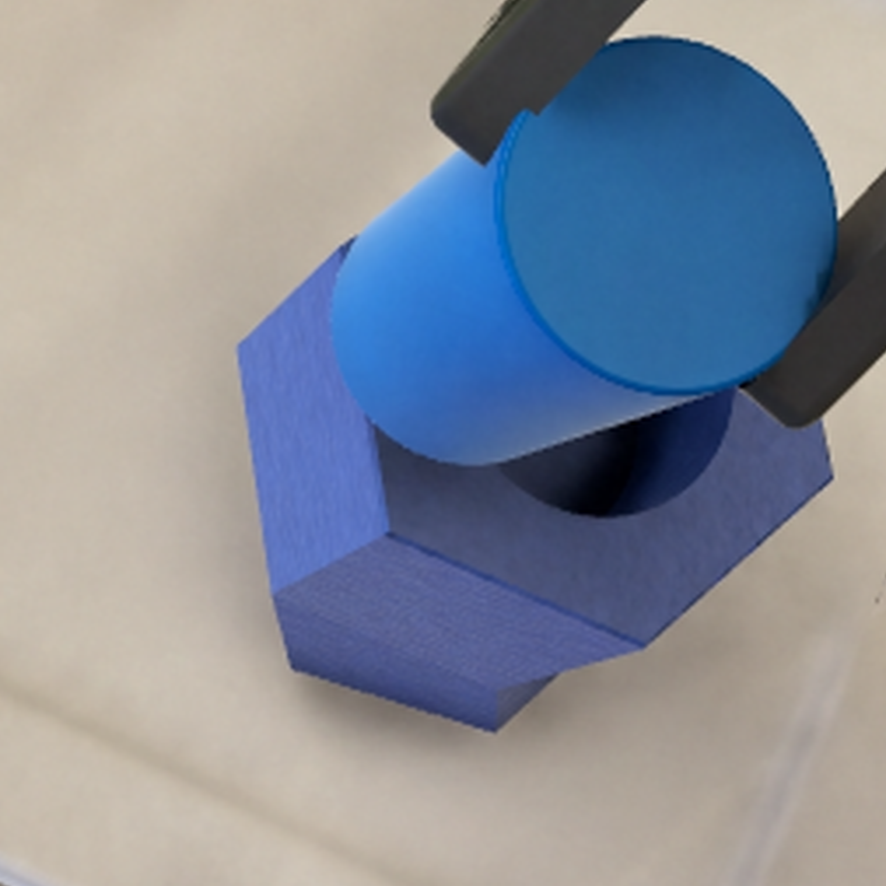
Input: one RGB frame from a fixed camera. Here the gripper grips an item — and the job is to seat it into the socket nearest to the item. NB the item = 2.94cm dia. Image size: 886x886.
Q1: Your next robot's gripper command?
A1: Swing the item's rear end 3 deg right and 5 deg up in the image, pivoting on its leading end. Shift the item 19.2 mm right. Then slide it straight in.
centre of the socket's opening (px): [596, 365]
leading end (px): [467, 324]
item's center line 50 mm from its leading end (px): [633, 233]
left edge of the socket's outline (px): [450, 351]
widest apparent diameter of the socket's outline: 306 px
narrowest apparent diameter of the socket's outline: 273 px
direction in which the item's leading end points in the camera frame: [-0.32, 0.17, 0.93]
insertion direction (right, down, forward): [-0.37, 0.26, 0.89]
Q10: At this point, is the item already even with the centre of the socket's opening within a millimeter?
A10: no
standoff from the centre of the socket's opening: 11.3 mm
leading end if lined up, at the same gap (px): [636, 341]
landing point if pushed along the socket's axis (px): [433, 349]
